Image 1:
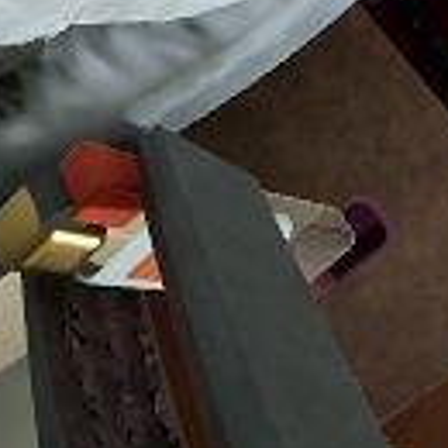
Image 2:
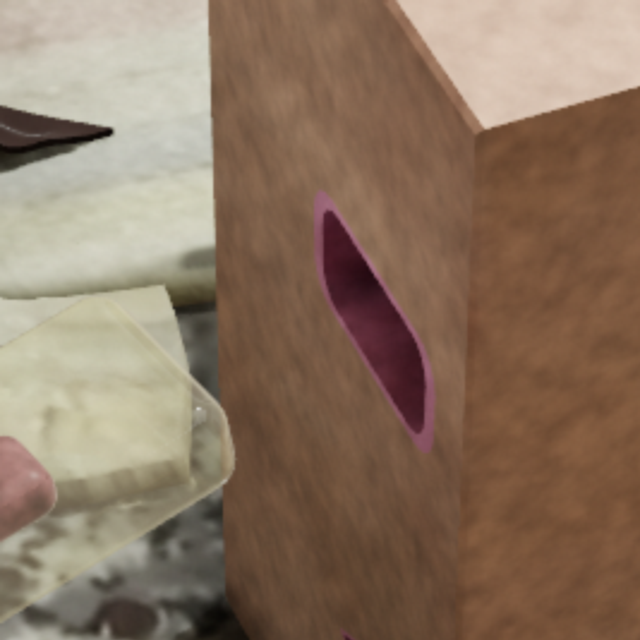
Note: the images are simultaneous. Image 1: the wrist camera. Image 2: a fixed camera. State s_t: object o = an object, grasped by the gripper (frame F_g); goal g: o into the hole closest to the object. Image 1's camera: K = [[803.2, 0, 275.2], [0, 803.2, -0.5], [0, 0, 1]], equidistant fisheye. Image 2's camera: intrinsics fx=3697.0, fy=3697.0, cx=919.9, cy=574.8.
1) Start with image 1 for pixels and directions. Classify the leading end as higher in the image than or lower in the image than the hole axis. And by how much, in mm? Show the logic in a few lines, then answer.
Leading end at (315, 252), hole at (338, 246)
Gap along the axis ≈ 18.6 mm
Pushed straight in, it lands at (338, 258)
Its miss has a component of 12.0 px toward the bottom of the picture
Scale that way ≈ 4.48 px/mm
Offset = 12.0 / 4.48 = 2.7 mm
So: 2.7 mm lower
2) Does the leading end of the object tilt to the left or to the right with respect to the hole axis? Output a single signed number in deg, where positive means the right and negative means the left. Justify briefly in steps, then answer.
Leading end at (315, 252)
50 mm back along its center line: (146, 228)
If it were straight, that would be at (218, 228)
The difference has a component of 76.7 px to the left
At about 6.3 px/mm, that's 76.7 / 6.3 = 12.2 mm
Its rear end leans asin(12.2 / 50) = 14° that way, so its leading end points to the right
So: 14
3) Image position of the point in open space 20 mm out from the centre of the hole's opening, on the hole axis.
(313, 238)
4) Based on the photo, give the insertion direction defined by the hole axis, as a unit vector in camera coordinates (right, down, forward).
[0.32, 0.36, 0.88]
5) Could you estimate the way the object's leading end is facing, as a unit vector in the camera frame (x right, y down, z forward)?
[0.54, 0.32, 0.78]
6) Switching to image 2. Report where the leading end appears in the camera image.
(178, 376)
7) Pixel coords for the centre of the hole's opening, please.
(373, 321)
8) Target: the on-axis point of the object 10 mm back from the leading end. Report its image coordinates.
(78, 436)
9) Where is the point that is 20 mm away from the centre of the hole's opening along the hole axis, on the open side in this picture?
(155, 385)
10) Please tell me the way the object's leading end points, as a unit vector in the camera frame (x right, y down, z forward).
[0.76, -0.52, 0.39]
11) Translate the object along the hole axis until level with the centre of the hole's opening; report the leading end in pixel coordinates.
(381, 316)
